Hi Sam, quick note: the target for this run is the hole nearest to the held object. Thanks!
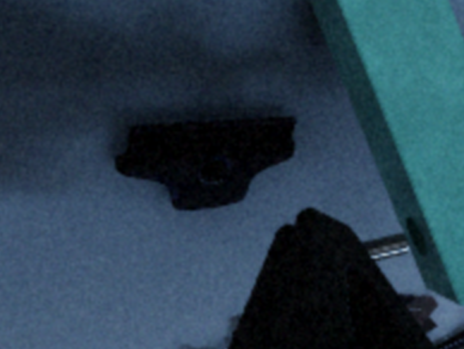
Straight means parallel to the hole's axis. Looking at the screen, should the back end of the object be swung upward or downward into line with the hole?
downward
